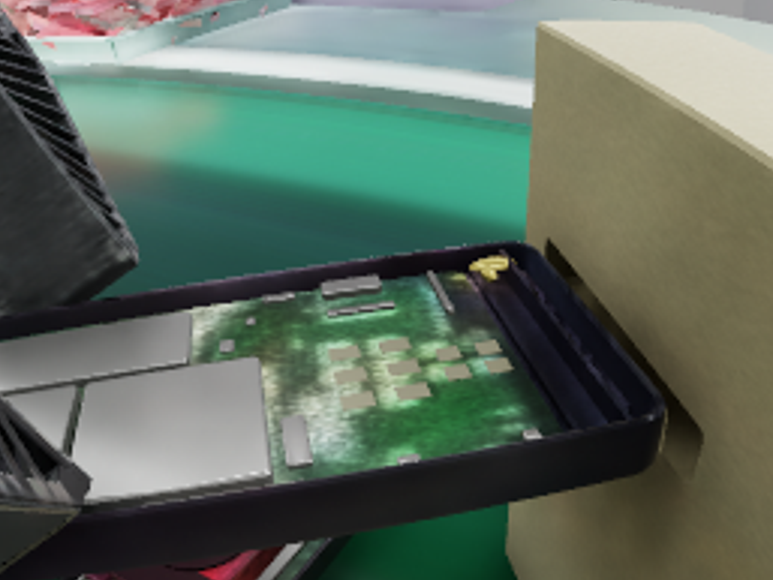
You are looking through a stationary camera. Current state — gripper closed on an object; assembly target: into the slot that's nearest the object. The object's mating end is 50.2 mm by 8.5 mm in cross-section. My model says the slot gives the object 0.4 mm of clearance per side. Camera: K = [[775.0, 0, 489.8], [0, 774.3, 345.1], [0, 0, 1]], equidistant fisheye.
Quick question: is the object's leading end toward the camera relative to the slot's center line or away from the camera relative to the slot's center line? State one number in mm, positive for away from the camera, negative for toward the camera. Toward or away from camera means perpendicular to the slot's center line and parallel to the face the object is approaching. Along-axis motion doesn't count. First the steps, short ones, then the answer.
Leading end at (590, 335), slot at (609, 344)
Gap along the axis ≈ 3.3 mm
Pushed straight in, it lands at (611, 331)
Its miss has a component of 4.7 px toward the camera
Scale that way ≈ 2.9 px/mm
Offset = 4.7 / 2.9 = 1.6 mm
So: -1.6

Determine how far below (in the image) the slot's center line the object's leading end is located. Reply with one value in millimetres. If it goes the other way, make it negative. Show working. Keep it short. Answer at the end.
Leading end at (590, 335), slot at (609, 344)
Gap along the axis ≈ 3.3 mm
Pushed straight in, it lands at (611, 331)
Its miss has a component of 12.1 px up in the image
Scale that way ≈ 7.14 px/mm
Offset = 12.1 / 7.14 = 1.7 mm
So: -1.7

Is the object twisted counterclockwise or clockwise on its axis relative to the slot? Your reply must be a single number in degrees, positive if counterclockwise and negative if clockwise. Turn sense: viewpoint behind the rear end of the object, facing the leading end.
3

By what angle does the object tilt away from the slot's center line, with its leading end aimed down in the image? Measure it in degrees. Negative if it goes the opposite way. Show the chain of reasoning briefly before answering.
Leading end at (590, 335)
50 mm back along its center line: (219, 395)
If it were straight, that would be at (219, 394)
The difference has a component of 1.8 px down in the image
At about 7.98 px/mm, that's 1.8 / 7.98 = 0.2 mm
Its rear end leans asin(0.2 / 50) = 0° that way
So: 0

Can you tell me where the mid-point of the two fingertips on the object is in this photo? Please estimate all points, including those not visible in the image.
(68, 421)

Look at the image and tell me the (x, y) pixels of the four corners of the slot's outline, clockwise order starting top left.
(546, 235), (705, 434), (689, 491), (542, 284)

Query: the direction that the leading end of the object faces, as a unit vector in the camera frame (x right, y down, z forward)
[0.95, -0.15, 0.26]

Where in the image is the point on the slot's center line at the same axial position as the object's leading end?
(587, 348)
